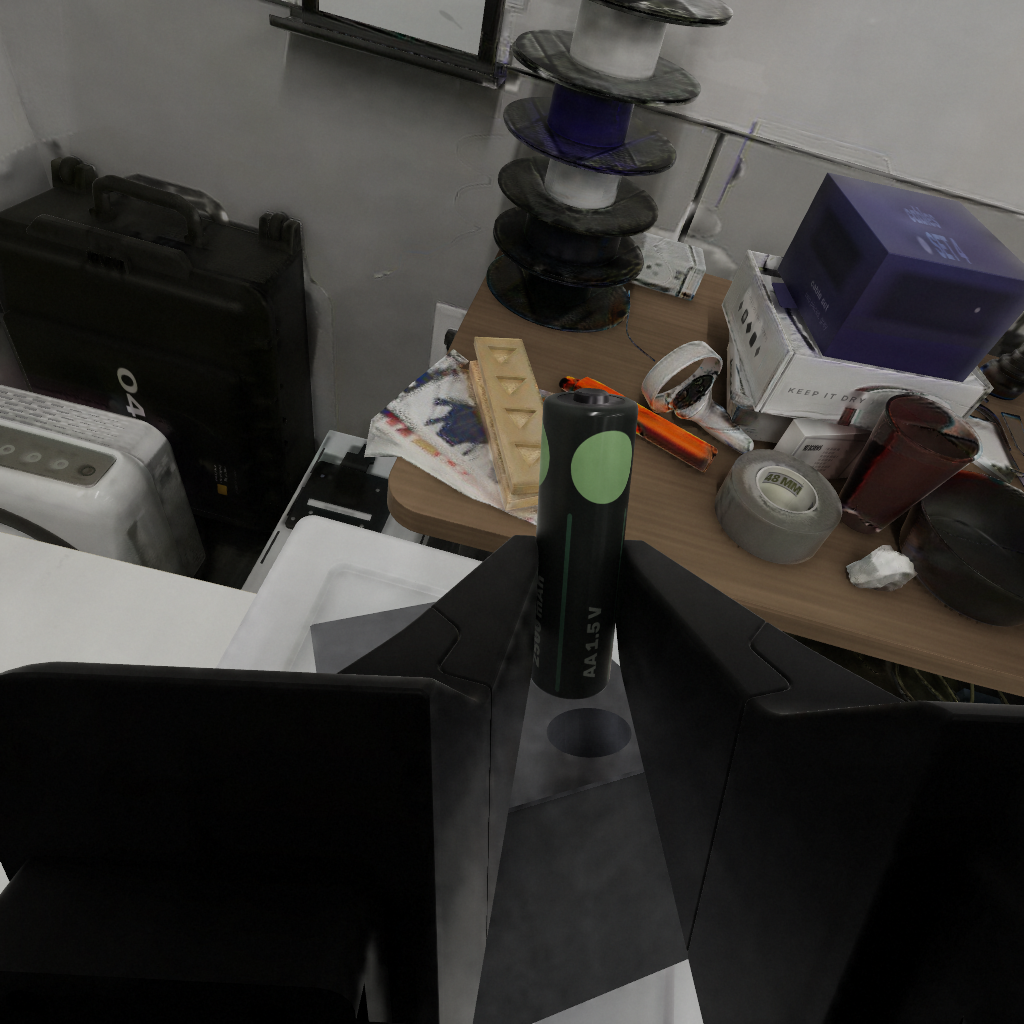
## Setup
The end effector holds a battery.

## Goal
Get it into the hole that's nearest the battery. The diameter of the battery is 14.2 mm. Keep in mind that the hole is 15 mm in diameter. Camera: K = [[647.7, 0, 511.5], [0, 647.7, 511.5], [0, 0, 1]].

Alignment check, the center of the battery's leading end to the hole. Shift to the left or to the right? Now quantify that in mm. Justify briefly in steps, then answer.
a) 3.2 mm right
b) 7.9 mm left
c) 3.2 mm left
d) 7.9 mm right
Leading end at (568, 676), hole at (588, 731)
Gap along the axis ≈ 9.8 mm
Pushed straight in, it lands at (570, 725)
Its miss has a component of 18.0 px to the left
Scale that way ≈ 5.6 px/mm
Offset = 18.0 / 5.6 = 3.2 mm
Final answer: a
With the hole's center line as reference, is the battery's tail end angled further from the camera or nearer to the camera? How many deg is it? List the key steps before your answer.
If it were straight, the battery would be seen about 61° from end-on
It's seen about 55° from end-on
Its tail end leans 61 - 55 = 6° nearer to the camera, so its leading end points further from the camera
Final answer: 6° nearer
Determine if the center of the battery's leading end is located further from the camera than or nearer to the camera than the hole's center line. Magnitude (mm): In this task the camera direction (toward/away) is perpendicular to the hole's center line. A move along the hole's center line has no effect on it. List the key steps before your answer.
Leading end at (568, 676), hole at (588, 731)
Gap along the axis ≈ 9.8 mm
Pushed straight in, it lands at (570, 725)
Its miss has a component of 5.9 px further from the camera
Scale that way ≈ 3.26 px/mm
Offset = 5.9 / 3.26 = 1.8 mm
Final answer: 1.8 mm further
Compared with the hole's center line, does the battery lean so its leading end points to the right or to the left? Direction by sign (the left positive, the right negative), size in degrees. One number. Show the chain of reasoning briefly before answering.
Leading end at (568, 676)
50 mm back along its center line: (591, 395)
If it were straight, that would be at (558, 390)
The difference has a component of 31.8 px to the right
At about 6.57 px/mm, that's 31.8 / 6.57 = 4.8 mm
Its tail end leans asin(4.8 / 50) = 6° that way, so its leading end points to the left
Final answer: 6
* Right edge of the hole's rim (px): (631, 731)
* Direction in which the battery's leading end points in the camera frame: [-0.03, 0.93, 0.37]
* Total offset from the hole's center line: 3.7 mm
